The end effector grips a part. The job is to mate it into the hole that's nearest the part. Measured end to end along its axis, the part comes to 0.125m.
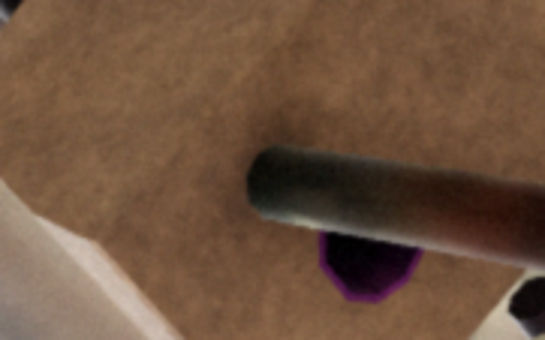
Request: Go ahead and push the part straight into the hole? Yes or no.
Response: No. Swing the part's back end 6° down in the image and 2° farther from the camera, pivoting on its leading end. Move the part 1.2 mm down in the image and 10.1 mm farther from the camera. Then slide it straight in.
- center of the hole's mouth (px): (373, 238)
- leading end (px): (276, 181)
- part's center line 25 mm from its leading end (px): (512, 228)
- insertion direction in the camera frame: [-0.59, -0.23, 0.77]
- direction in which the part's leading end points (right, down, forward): [-0.60, -0.13, 0.79]
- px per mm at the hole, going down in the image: 14.5
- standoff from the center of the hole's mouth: 1.0 mm
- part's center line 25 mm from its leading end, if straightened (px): (508, 272)
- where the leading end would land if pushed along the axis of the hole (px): (268, 178)
